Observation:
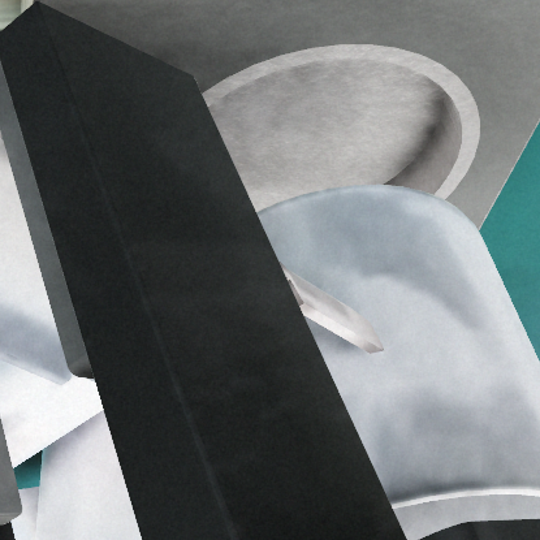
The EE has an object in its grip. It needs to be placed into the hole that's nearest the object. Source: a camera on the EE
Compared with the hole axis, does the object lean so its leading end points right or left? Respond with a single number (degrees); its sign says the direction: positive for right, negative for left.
0

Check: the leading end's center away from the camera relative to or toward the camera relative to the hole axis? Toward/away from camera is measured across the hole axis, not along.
Toward

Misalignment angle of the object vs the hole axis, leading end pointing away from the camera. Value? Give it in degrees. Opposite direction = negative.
1

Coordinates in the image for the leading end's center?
(326, 281)

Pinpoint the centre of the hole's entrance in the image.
(311, 169)

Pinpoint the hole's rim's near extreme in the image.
(281, 69)

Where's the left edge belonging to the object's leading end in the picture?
(180, 321)

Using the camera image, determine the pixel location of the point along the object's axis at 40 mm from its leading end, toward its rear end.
(390, 491)

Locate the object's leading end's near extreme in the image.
(297, 190)

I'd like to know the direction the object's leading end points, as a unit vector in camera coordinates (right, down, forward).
[-0.12, -0.72, 0.68]

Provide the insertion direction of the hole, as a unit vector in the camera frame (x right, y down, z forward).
[-0.12, -0.73, 0.67]

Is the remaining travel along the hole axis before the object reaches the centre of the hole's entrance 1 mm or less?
No

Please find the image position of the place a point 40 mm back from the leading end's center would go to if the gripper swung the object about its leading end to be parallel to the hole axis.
(389, 493)

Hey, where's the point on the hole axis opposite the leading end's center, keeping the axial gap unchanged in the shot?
(347, 286)
